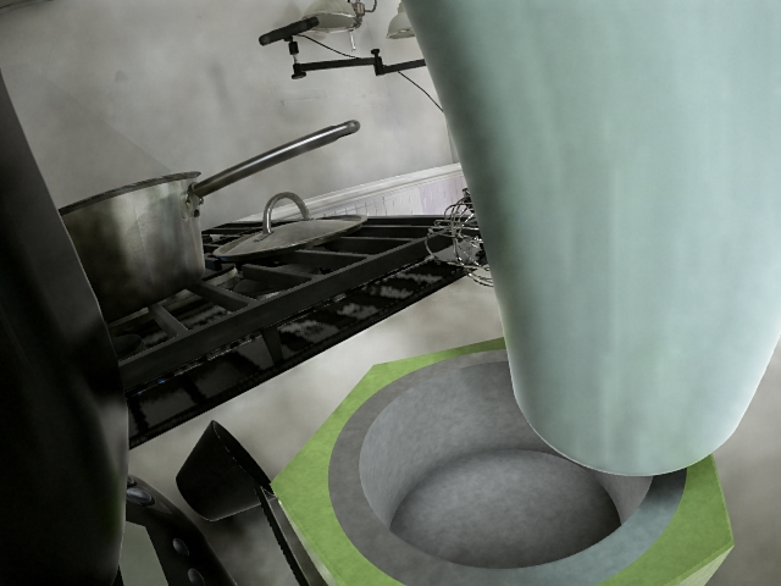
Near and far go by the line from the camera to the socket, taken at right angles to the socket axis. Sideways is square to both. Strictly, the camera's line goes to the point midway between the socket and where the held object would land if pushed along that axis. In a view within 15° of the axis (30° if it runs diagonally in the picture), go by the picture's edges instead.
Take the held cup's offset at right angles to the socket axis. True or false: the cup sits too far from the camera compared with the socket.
True
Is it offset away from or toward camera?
Away
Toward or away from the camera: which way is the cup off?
Away from the camera
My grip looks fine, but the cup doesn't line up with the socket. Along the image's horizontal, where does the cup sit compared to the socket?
To the right of it.
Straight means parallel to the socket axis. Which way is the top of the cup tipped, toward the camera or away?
toward
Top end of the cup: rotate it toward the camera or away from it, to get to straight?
Away
